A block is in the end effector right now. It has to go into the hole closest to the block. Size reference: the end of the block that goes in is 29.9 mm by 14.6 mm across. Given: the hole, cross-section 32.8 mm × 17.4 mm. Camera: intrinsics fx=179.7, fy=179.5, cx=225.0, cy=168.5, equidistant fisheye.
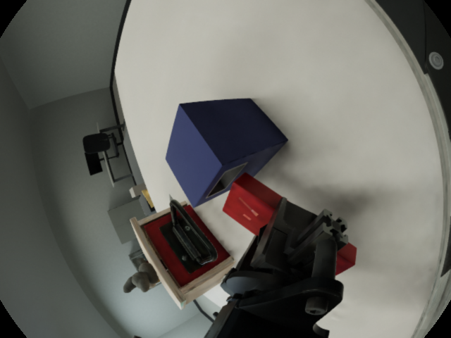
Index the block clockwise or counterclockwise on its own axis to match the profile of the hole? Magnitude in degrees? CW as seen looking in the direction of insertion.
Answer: Counterclockwise, 4°
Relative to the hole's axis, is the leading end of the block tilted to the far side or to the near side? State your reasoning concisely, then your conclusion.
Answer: If it were straight, the block would be seen about 81° from end-on
It's seen about 78° from end-on
Its back end leans 81 - 78 = 3° to the near side, so its leading end points to the far side
Final answer: Far side
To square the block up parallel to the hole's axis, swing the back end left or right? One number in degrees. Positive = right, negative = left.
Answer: -19
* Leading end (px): (232, 191)
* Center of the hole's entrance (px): (225, 181)
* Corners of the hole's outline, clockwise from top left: (224, 172), (245, 164), (225, 188), (207, 197)
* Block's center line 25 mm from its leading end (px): (263, 213)
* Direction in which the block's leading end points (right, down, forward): [-0.78, -0.55, 0.31]
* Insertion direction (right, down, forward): [-0.55, -0.78, 0.29]
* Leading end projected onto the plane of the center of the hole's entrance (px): (226, 182)
